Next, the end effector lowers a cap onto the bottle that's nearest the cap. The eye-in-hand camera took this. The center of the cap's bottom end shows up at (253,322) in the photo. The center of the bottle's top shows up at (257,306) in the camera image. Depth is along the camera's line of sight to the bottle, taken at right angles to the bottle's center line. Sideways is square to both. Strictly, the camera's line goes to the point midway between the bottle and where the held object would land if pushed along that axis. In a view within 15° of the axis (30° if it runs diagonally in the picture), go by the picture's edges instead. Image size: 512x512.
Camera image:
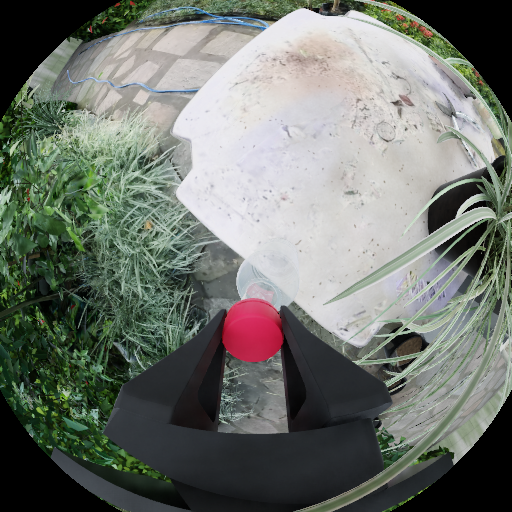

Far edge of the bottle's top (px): (251,320)
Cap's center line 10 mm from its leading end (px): (253,332)
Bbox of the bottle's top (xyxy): [240, 290, 274, 321]
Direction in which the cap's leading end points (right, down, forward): [0.00, -0.21, 0.98]
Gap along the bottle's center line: 30 mm
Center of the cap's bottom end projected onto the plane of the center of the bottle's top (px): (262,301)

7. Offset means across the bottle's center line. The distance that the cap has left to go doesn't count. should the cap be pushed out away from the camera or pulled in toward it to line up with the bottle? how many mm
pushed out away from the camera, 5 mm

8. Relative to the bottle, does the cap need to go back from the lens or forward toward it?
Back from the lens, 5 mm.

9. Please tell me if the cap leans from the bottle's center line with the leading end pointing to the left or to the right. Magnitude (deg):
11° left
